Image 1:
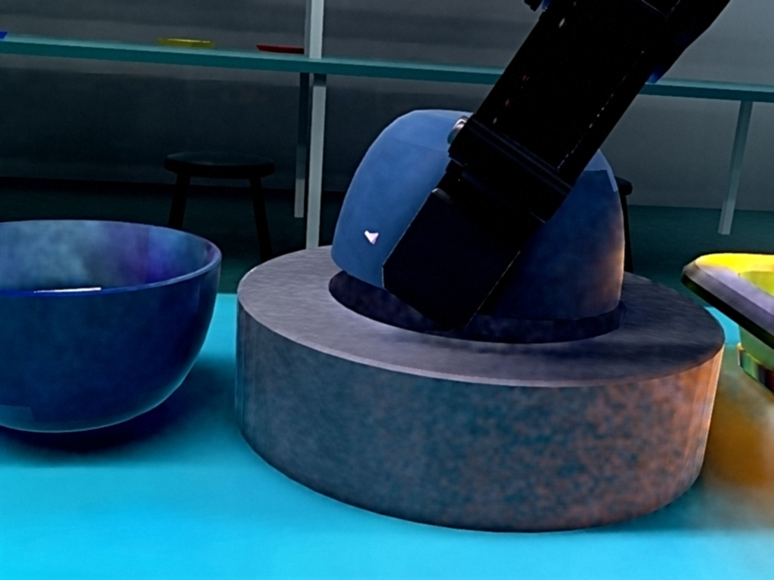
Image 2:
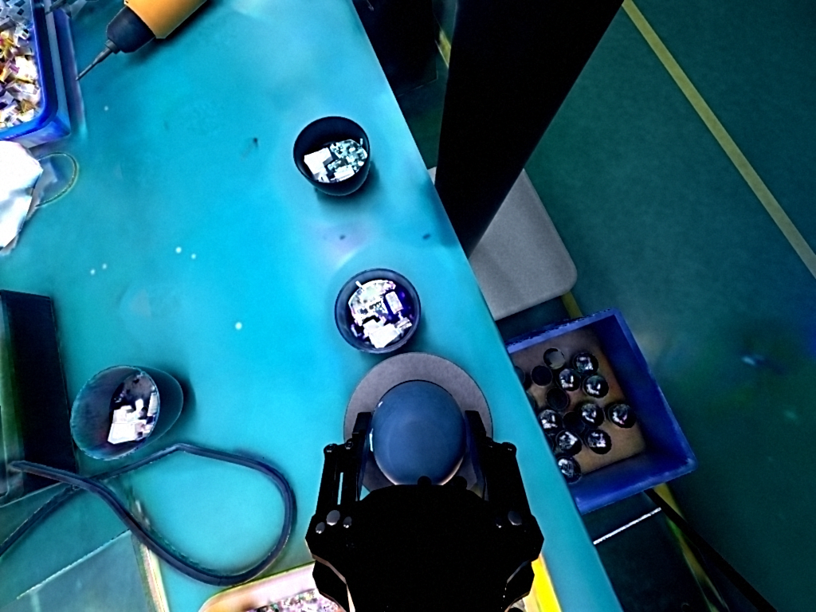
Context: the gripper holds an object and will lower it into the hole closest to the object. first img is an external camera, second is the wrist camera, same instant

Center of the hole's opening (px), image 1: [476, 293]
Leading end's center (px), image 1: [473, 272]
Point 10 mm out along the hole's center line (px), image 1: [480, 248]
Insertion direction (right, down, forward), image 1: [-0.07, 0.96, 0.27]
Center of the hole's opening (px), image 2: [417, 428]
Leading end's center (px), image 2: [417, 428]
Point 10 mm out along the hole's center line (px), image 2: [417, 433]
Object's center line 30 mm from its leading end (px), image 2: [419, 448]
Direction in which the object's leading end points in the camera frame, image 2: [0.01, 0.10, 0.99]
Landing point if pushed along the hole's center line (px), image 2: [417, 426]
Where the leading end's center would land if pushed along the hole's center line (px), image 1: [471, 292]
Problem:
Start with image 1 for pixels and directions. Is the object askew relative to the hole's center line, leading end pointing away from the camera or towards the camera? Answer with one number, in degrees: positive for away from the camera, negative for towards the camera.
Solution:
-1
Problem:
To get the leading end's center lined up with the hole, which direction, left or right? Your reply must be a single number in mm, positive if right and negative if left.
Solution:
1
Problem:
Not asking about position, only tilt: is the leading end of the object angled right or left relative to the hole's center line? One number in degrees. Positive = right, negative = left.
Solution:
-4
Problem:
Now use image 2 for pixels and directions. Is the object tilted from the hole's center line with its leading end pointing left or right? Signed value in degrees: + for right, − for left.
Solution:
-1
